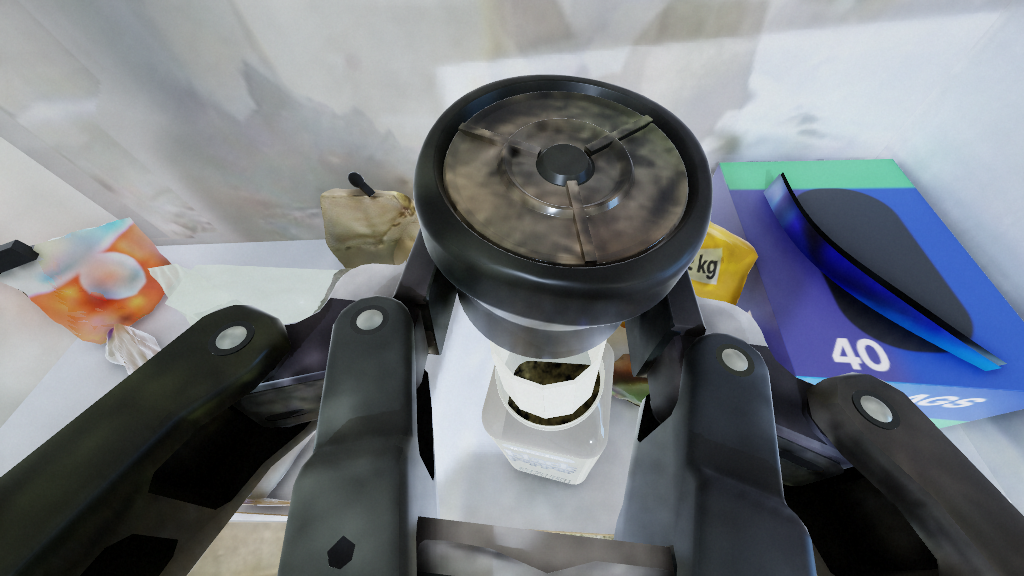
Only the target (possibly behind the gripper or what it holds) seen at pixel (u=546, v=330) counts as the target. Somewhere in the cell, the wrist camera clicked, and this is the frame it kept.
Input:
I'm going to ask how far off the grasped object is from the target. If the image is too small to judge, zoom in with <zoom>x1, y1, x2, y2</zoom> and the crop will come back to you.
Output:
<zoom>360, 70, 760, 470</zoom>
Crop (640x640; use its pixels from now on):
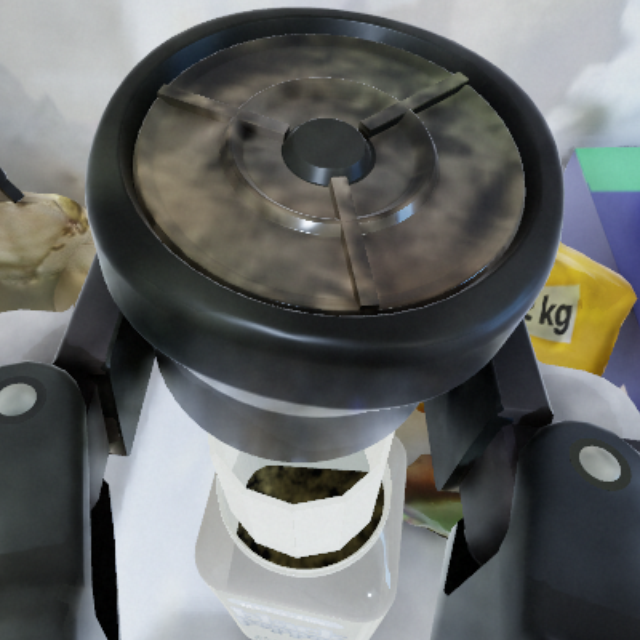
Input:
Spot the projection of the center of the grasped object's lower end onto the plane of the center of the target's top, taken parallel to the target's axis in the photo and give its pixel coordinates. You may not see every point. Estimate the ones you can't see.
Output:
(298, 418)
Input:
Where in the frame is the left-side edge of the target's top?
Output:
(204, 420)
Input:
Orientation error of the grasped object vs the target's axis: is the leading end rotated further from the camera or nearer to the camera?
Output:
Further
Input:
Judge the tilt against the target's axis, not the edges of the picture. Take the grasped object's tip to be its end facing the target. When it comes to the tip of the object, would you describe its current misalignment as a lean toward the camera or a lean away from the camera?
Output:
Away
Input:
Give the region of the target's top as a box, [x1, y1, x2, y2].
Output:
[204, 340, 393, 508]
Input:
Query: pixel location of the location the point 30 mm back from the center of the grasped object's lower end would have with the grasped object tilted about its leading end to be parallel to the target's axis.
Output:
(287, 181)
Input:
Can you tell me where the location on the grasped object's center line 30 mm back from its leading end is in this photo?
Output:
(319, 199)
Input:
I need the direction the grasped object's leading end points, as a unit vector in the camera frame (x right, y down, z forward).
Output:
[-0.02, 0.48, 0.88]
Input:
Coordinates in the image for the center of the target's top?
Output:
(298, 416)
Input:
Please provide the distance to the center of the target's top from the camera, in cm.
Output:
11.9 cm
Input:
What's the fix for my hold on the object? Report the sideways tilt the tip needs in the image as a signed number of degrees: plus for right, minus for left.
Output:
7°
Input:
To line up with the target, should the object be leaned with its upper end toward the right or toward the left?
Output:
Its upper end should be leaned toward the left.
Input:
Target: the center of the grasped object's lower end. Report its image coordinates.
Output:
(293, 328)
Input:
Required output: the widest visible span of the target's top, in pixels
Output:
190 px
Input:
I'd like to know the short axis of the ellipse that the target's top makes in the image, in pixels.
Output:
168 px
